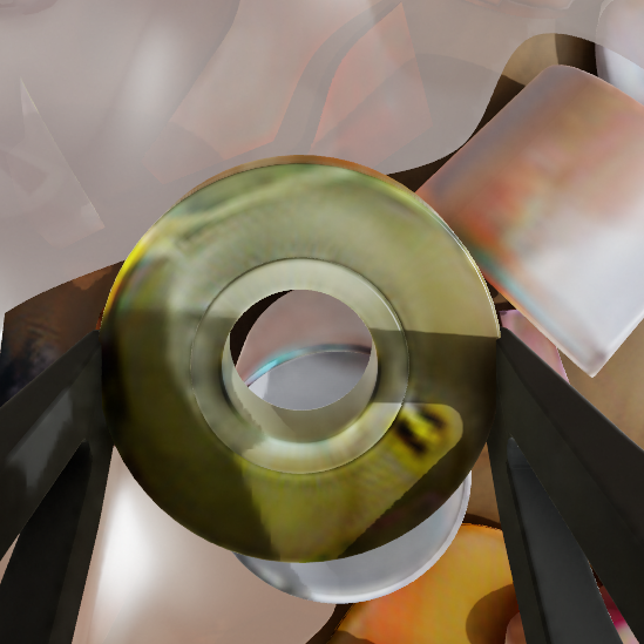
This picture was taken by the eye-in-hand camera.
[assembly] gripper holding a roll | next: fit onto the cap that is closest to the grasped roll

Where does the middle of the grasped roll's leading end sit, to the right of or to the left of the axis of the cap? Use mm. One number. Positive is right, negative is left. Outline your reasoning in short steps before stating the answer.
Leading end at [300, 339], cap at [338, 476]
Gap along the axis ≈ 3.8 mm
Pushed straight on, it lands at [301, 329]
Its miss has a component of 35.2 px left
Scale that way ≈ 6.19 px/mm
Offset = 35.2 / 6.19 = 5.7 mm
Answer: -5.7
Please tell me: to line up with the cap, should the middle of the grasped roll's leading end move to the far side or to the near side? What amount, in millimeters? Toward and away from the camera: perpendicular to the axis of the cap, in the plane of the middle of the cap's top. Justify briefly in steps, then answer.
Leading end at [300, 339], cap at [338, 476]
Gap along the axis ≈ 3.8 mm
Pushed straight on, it lands at [301, 329]
Its miss has a component of 146.9 px to the near side
Scale that way ≈ 6.05 px/mm
Offset = 146.9 / 6.05 = 24.3 mm
Answer: 24.3 mm to the far side
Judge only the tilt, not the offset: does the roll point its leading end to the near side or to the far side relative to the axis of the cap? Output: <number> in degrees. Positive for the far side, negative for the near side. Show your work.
Leading end at [300, 339]
10 mm back along its center line: [299, 367]
If it were straight, that would be at [299, 368]
The difference has a component of 0.5 px to the near side
At about 6.96 px/mm, that's 0.5 / 6.96 = 0.1 mm
Its back end leans asin(0.1 / 10) = 1° that way, so its leading end points to the far side
Answer: 1
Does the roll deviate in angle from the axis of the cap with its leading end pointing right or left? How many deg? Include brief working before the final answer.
Leading end at [300, 339]
10 mm back along its center line: [299, 367]
If it were straight, that would be at [299, 368]
The difference has a component of 0.4 px right
At about 7.1 px/mm, that's 0.4 / 7.1 = 0.1 mm
Its back end leans asin(0.1 / 10) = 1° that way, so its leading end points left
Answer: 1° left
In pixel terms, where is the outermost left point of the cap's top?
[202, 476]
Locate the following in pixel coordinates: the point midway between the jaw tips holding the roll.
[299, 359]
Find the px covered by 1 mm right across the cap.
6.2
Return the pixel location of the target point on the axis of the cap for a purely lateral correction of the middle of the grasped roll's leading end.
[338, 490]
